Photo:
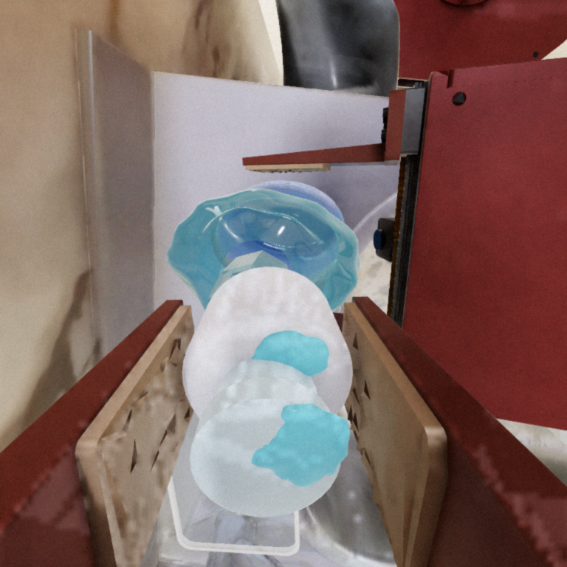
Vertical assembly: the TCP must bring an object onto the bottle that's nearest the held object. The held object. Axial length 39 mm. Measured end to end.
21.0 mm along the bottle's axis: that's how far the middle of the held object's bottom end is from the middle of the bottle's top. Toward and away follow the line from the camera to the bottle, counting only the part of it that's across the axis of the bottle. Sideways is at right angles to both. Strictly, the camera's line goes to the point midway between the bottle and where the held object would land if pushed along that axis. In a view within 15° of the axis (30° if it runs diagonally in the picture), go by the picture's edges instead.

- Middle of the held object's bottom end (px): x=269, y=329
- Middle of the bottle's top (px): x=248, y=304
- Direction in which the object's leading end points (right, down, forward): [-0.04, -0.31, 0.95]
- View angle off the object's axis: 26°
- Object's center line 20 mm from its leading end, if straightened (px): x=255, y=377
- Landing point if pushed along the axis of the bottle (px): x=277, y=299

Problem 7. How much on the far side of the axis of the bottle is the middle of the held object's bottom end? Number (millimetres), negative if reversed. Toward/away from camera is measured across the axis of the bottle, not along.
-5

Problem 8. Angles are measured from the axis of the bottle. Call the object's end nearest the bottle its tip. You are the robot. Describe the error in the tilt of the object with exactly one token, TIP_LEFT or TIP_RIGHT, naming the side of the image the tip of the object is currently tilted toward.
TIP_LEFT
